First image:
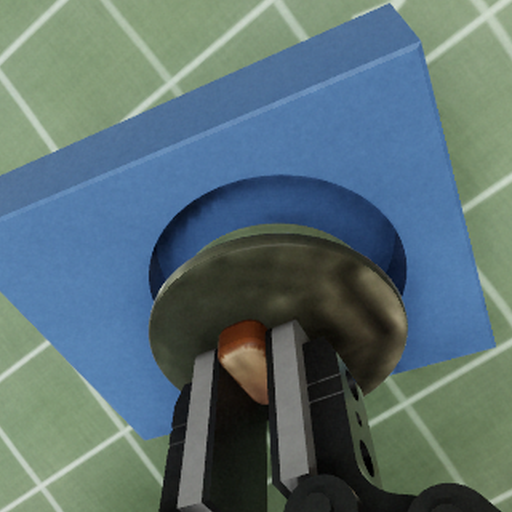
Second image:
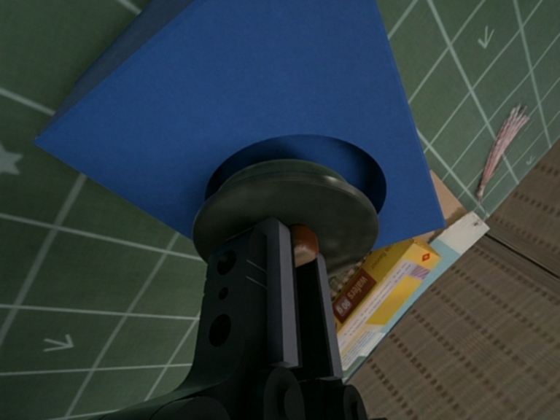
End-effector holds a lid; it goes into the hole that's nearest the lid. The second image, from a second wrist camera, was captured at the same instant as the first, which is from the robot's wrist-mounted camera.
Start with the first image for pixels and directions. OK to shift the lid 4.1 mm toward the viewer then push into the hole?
Yes. It's already straight, so go ahead.
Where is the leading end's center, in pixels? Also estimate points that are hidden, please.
x=275, y=302
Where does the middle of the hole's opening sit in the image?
x=276, y=286
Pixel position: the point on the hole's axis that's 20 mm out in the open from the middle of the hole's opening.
x=280, y=347
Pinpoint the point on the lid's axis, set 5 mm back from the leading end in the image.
x=275, y=316
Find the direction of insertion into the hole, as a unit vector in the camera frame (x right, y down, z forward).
[0.01, -0.61, 0.79]
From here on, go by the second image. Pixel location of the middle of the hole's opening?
x=295, y=208
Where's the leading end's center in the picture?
x=284, y=211
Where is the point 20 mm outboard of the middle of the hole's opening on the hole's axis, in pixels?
x=300, y=257
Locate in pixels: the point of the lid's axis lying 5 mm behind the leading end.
x=284, y=223
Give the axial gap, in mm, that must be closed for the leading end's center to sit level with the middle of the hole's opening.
1.4 mm
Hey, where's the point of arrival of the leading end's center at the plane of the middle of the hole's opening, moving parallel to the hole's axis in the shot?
x=283, y=208
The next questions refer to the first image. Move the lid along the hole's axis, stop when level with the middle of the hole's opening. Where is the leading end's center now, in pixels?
x=275, y=298
